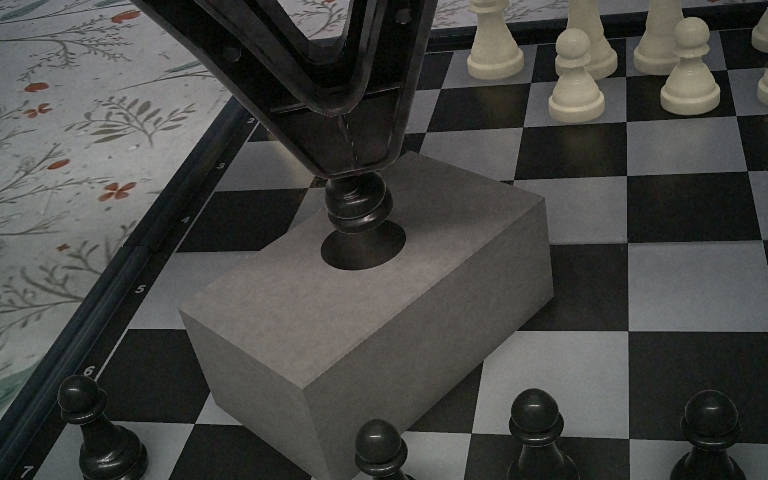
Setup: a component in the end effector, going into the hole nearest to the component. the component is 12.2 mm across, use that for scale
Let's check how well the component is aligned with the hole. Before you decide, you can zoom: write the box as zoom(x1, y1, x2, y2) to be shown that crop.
zoom(250, 100, 460, 310)
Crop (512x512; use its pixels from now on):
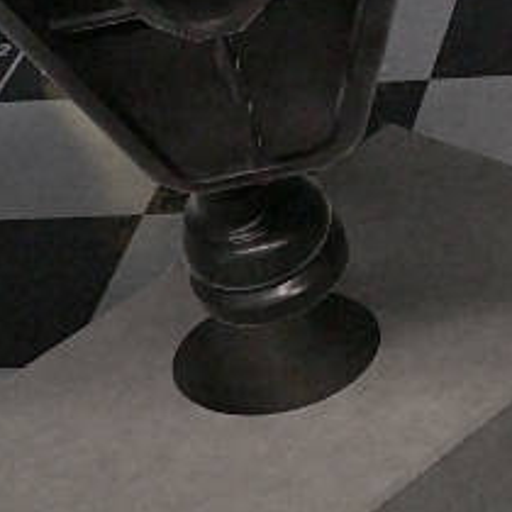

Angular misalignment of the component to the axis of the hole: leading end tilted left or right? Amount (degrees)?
8 deg right

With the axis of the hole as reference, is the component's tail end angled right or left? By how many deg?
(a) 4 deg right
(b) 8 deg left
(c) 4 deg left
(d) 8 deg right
b

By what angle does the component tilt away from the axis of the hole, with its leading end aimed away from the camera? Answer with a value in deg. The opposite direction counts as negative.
5

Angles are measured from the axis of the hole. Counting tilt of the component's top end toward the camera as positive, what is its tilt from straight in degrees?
5°

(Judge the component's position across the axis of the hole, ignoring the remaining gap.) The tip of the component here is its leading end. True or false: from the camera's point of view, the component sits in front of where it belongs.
True

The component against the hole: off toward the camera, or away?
toward the camera
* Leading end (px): (274, 272)
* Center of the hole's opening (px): (275, 350)
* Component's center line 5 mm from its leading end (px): (253, 223)
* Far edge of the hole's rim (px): (263, 293)
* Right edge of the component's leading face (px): (351, 245)
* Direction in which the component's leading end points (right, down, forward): [0.30, 0.71, 0.63]
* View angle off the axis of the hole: 56 deg
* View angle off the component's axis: 53 deg
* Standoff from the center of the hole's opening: 8 mm
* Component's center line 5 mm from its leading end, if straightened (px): (262, 217)
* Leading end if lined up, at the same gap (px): (256, 268)
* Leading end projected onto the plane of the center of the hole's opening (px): (293, 355)
